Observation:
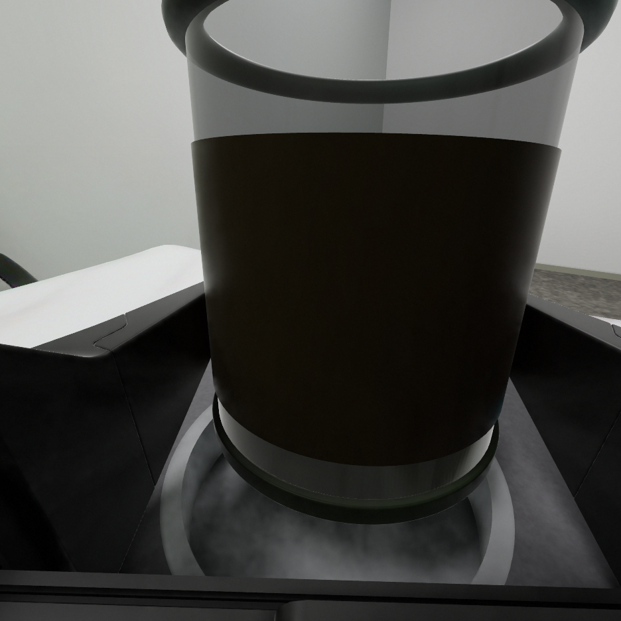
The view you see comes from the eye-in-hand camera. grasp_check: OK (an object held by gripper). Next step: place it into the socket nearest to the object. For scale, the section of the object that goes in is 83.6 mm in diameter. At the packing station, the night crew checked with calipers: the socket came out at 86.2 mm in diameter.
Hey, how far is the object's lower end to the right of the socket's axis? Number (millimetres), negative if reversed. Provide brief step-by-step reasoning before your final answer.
Lower end at (350, 399), socket at (334, 453)
Gap along the axis ≈ 11.4 mm
Pushed straight in, it lands at (349, 427)
Its miss has a component of 13.6 px to the right
Scale that way ≈ 3.18 px/mm
Offset = 13.6 / 3.18 = 4.3 mm
Answer: 4.3

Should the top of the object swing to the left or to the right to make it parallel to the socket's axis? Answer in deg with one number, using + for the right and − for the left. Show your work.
Lower end at (350, 399)
50 mm back along its center line: (360, 244)
If it were straight, that would be at (358, 246)
The difference has a component of 1.6 px to the right
At about 3.7 px/mm, that's 1.6 / 3.7 = 0.4 mm
Its top leans asin(0.4 / 50) = 0° that way
Answer: 0

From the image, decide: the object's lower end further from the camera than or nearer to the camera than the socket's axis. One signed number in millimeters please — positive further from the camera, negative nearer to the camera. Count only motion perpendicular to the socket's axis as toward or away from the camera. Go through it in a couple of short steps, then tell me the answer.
Lower end at (350, 399), socket at (334, 453)
Gap along the axis ≈ 11.4 mm
Pushed straight in, it lands at (349, 427)
Its miss has a component of 26.7 px further from the camera
Scale that way ≈ 2.47 px/mm
Offset = 26.7 / 2.47 = 10.8 mm
Answer: 10.8

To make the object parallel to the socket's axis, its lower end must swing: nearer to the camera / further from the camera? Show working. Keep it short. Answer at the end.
Lower end at (350, 399)
50 mm back along its center line: (360, 244)
If it were straight, that would be at (358, 246)
The difference has a component of 3.1 px further from the camera
At about 0.92 px/mm, that's 3.1 / 0.92 = 3.4 mm
Its top leans asin(3.4 / 50) = 4° that way, so its lower end points nearer to the camera
Answer: Further
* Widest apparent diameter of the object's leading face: 284 px
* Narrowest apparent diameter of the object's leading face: 183 px
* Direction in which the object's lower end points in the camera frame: [-0.03, 0.96, 0.29]
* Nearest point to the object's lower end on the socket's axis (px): (335, 423)
